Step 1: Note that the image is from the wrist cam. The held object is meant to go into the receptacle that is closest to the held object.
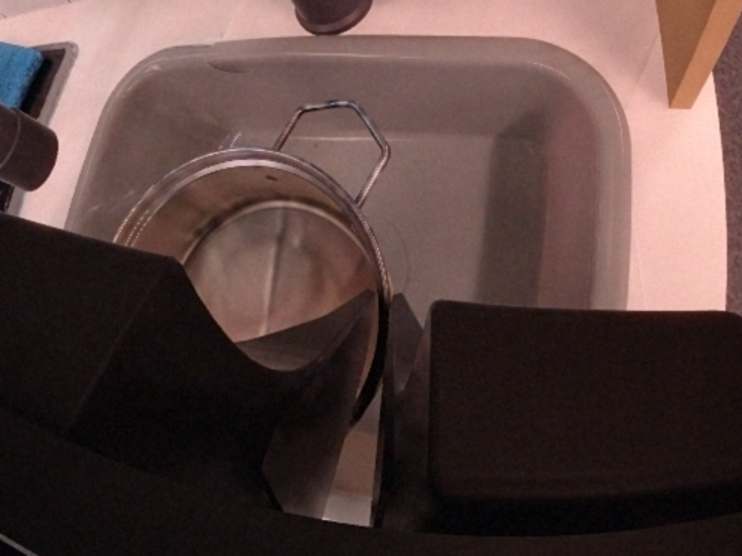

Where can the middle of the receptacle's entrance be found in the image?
(271, 246)

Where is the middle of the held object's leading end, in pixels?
(270, 321)

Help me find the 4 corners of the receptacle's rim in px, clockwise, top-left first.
(130, 60), (599, 52), (556, 537), (40, 368)

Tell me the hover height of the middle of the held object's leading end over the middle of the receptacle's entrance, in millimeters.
8.4 mm

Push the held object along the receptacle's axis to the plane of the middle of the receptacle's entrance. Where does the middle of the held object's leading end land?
(281, 323)

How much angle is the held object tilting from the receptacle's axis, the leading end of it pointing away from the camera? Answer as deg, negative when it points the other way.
0

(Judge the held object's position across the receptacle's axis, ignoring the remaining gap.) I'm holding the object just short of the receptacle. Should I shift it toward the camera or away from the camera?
I should shift it away from the camera.

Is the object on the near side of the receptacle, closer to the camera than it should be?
Yes
